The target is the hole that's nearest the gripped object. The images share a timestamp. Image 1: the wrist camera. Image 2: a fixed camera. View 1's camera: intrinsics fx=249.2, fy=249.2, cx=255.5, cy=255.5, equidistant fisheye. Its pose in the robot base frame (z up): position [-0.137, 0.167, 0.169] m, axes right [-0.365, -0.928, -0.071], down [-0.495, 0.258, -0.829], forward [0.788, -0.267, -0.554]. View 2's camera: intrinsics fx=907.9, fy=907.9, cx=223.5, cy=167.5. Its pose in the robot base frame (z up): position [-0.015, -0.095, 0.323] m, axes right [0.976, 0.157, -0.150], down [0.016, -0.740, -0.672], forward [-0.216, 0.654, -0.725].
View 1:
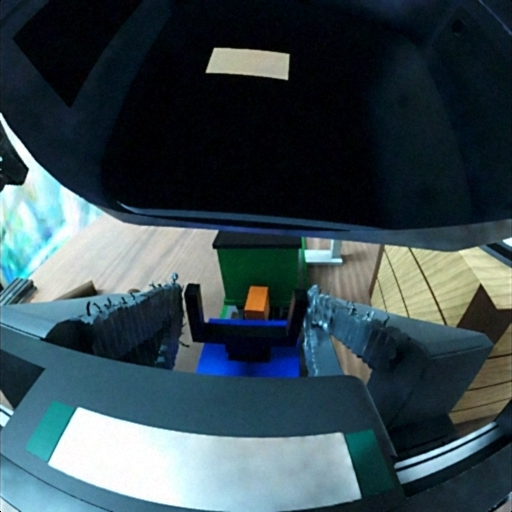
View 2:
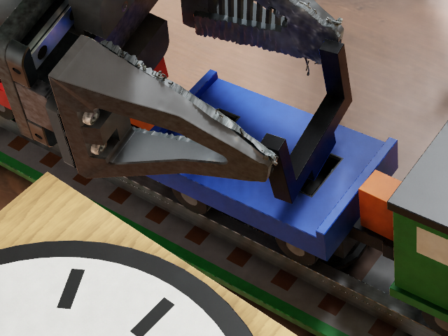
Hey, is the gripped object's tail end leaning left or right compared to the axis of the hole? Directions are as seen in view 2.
Left
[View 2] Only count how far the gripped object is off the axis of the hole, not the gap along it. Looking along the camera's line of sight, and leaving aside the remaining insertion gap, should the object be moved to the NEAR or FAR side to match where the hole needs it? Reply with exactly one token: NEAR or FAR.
NEAR
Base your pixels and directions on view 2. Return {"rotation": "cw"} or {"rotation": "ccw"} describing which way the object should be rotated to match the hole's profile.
{"rotation": "cw"}
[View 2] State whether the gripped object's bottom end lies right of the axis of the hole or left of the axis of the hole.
Right
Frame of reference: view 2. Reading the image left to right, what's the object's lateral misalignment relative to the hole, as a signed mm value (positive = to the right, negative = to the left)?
+1.2 mm
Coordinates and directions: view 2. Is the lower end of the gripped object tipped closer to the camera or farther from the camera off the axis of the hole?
Farther
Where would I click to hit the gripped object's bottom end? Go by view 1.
(244, 349)
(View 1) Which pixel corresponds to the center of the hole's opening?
(249, 353)
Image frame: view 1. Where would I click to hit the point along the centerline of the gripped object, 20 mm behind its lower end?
(245, 326)
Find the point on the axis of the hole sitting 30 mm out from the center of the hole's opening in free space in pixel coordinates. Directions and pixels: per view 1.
(243, 318)
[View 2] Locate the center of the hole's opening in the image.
(315, 172)
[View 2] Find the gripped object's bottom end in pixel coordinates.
(317, 161)
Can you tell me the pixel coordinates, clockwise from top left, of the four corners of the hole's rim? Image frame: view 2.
(319, 150), (339, 159), (311, 194), (290, 185)
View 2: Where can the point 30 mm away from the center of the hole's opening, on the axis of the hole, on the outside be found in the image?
(309, 119)
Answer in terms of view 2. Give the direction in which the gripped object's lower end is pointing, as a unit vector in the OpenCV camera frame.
[0.20, 0.58, 0.79]
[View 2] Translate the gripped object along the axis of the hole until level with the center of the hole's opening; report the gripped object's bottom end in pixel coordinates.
(318, 167)
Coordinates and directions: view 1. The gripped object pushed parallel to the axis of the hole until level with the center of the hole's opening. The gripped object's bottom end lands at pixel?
(244, 353)
